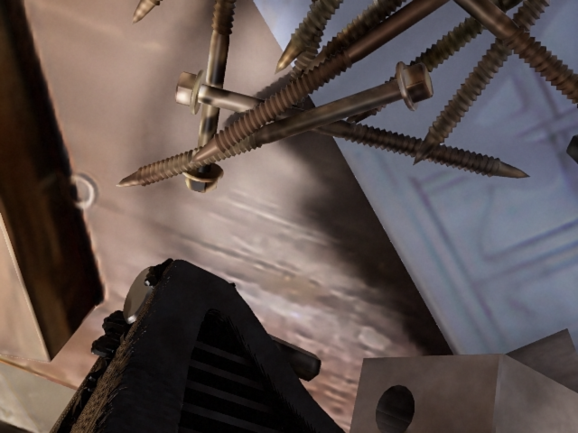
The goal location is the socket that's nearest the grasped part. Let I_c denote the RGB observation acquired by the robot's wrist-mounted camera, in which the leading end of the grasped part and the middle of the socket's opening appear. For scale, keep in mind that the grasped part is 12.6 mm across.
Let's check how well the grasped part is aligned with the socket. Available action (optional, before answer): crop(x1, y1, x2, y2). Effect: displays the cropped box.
crop(240, 193, 480, 433)
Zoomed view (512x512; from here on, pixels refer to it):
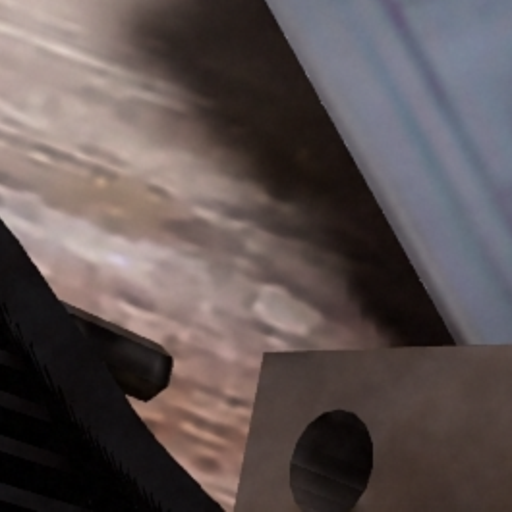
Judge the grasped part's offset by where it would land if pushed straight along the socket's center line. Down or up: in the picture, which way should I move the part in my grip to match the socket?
down
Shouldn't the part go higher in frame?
No
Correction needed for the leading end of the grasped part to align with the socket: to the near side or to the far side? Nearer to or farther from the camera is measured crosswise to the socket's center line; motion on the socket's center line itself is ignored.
Far side
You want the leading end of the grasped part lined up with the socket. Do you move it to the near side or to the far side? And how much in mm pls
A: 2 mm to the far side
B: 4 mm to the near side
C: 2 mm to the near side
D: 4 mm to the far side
A
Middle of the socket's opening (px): (330, 464)
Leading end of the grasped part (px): (158, 375)
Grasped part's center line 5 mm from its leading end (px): (123, 360)
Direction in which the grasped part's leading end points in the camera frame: [0.77, 0.43, 0.46]
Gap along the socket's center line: 30 mm
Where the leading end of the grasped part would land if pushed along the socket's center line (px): (345, 453)
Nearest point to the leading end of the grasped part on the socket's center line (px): (143, 388)
